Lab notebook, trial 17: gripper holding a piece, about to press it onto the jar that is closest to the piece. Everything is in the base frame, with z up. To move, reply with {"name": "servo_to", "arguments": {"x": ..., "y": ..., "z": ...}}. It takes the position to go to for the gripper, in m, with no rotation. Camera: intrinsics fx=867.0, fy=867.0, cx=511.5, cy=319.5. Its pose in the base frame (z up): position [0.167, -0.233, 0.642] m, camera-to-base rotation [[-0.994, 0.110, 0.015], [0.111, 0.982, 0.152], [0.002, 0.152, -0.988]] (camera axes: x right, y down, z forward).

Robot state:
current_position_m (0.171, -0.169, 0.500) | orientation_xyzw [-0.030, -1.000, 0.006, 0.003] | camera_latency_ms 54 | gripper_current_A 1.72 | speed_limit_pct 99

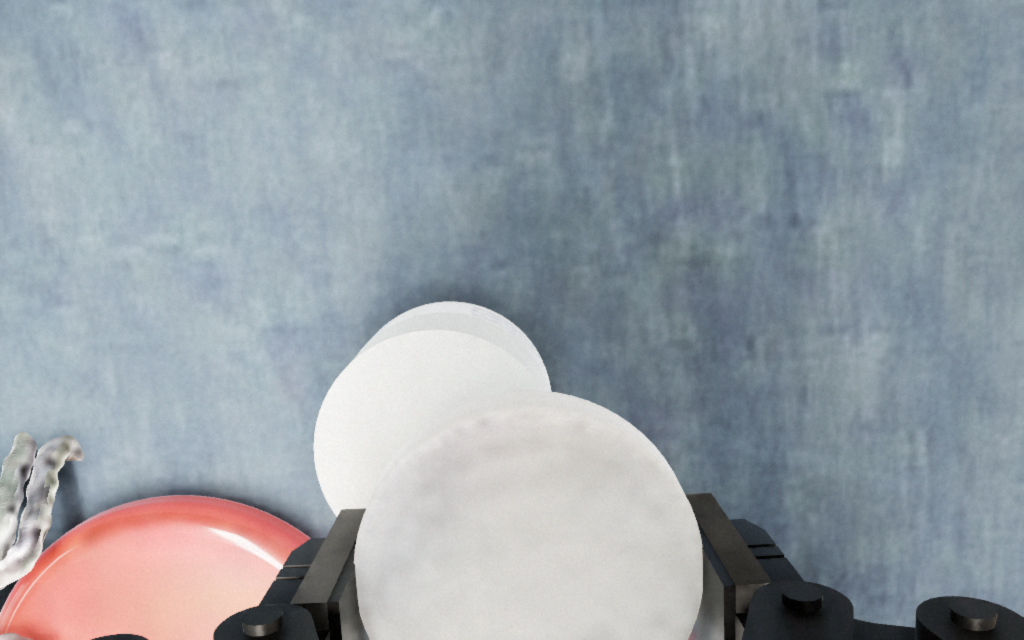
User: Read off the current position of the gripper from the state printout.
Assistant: (0.171, -0.169, 0.500)
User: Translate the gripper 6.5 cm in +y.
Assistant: {"name": "servo_to", "arguments": {"x": 0.171, "y": -0.104, "z": 0.500}}
